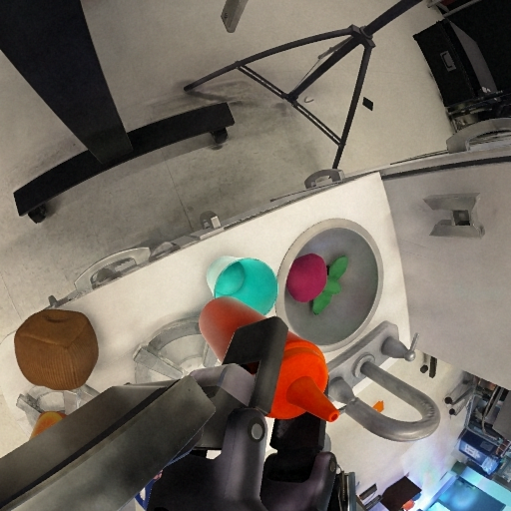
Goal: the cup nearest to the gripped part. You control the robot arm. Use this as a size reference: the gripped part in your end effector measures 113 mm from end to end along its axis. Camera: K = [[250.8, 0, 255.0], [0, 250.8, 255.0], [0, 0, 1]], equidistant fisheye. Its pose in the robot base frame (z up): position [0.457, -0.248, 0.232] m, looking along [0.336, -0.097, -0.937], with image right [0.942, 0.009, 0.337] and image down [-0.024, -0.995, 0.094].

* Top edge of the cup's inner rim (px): (247, 259)

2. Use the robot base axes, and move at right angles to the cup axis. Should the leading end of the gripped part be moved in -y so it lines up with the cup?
No
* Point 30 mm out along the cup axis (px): (262, 303)
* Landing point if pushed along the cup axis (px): (221, 317)
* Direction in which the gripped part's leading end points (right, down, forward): [-0.40, -0.04, 0.91]
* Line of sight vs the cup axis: 22.5°

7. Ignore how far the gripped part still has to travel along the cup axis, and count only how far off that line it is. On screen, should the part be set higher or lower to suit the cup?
higher

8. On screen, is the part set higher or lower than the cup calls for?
lower

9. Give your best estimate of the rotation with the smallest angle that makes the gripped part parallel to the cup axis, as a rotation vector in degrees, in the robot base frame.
[3, -4, 0]

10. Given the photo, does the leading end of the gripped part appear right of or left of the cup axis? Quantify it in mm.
19.0 mm left

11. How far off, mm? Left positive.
19.0 mm
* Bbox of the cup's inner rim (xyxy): [215, 259, 277, 322]
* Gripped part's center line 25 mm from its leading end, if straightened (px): (233, 335)

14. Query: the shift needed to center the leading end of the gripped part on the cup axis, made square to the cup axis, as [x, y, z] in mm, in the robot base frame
[18.9, 17.7, 0.0]
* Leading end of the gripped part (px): (224, 321)

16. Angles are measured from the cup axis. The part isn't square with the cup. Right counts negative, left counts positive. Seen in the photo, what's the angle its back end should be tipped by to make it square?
4.1°

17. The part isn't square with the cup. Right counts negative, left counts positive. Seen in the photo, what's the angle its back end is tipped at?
-4.1°
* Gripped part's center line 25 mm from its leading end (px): (236, 332)
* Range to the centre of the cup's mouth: 17.8 cm

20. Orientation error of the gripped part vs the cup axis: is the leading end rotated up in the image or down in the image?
Down

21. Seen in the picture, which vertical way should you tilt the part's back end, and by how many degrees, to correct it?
Down, 3.1°
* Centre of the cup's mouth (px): (247, 291)

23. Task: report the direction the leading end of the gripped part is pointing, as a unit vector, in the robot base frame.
[-0.07, -0.06, -1.00]
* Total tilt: 5.2°
